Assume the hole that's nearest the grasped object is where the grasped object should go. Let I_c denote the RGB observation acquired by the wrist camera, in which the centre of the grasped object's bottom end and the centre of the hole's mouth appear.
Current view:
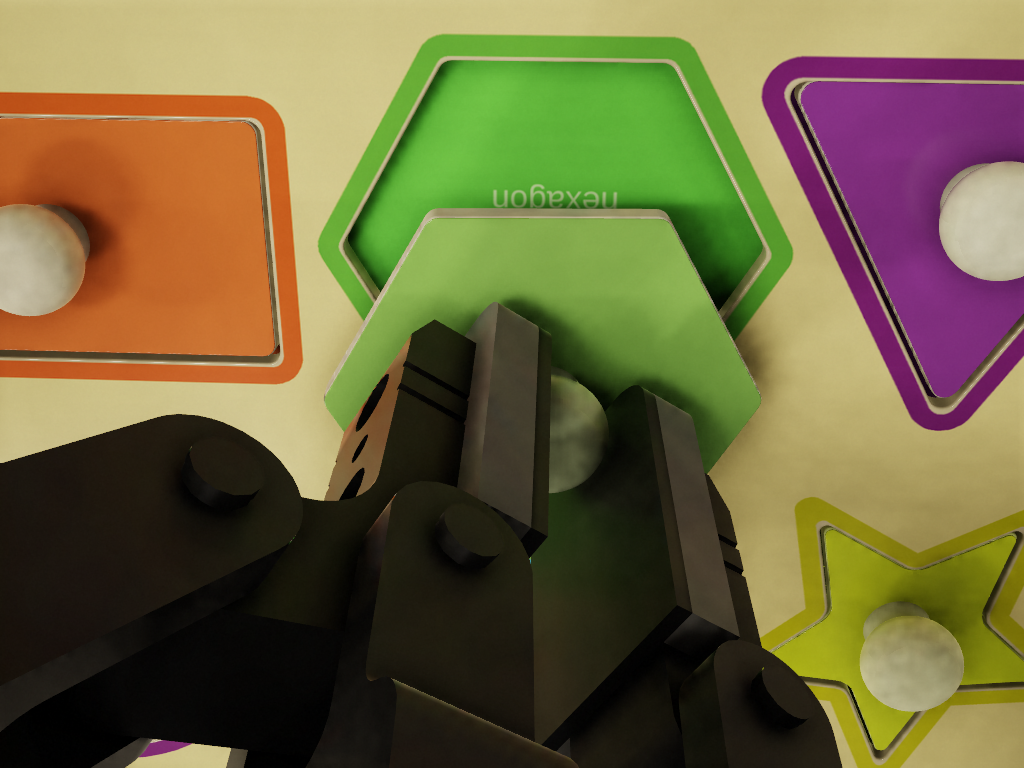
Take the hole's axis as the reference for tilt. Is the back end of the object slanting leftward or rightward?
It slants rightward.

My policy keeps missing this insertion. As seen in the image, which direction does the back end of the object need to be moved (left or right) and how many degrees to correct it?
Left, 4 degrees

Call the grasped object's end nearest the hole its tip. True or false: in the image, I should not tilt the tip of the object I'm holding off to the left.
True

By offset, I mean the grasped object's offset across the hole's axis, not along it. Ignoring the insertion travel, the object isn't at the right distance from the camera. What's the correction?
Bring it closer to the camera.

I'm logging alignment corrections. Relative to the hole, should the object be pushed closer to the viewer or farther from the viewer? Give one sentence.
It should be pushed closer to the viewer.

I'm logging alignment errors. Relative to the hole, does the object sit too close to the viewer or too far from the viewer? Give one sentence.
It sits too far from the viewer.
